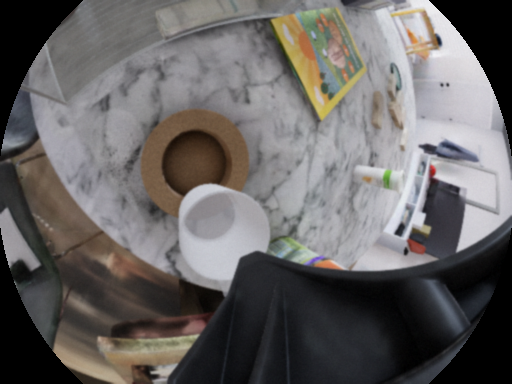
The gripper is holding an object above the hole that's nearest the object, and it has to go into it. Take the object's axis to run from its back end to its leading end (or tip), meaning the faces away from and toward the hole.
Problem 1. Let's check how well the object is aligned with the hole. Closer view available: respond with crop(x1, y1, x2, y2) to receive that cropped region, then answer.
crop(20, 50, 270, 300)
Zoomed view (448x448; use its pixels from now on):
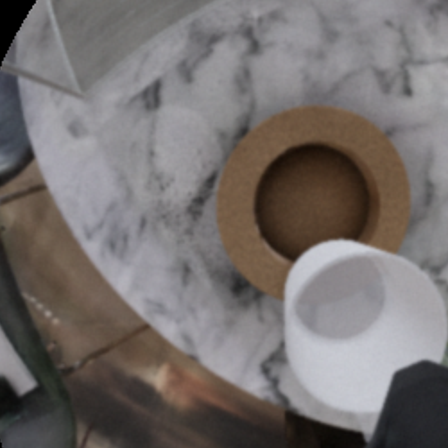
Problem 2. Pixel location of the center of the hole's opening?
(319, 207)
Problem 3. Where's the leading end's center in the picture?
(339, 294)
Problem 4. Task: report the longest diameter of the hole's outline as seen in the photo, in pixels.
131
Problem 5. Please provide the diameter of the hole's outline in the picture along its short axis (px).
126
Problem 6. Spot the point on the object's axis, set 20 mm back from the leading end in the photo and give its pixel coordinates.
(349, 309)
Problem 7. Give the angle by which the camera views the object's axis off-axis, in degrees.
17
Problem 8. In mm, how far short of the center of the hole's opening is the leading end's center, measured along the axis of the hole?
Can't tell exactly from nearly end-on: roughly 0 to 6 mm. A look from the side would settle it.
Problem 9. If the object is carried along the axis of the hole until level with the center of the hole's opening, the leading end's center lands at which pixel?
(337, 292)
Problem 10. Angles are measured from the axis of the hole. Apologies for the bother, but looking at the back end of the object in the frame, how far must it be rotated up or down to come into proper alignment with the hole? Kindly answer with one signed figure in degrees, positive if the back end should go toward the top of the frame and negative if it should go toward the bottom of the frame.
-7°
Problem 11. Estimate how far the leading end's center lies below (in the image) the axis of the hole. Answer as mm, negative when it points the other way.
34.9
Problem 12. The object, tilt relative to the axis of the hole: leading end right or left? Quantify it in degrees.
5° right
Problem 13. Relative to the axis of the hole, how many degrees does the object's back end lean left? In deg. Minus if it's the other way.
5
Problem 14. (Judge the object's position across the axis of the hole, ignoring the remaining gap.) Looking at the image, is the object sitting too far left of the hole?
No
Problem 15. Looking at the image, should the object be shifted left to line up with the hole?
Yes
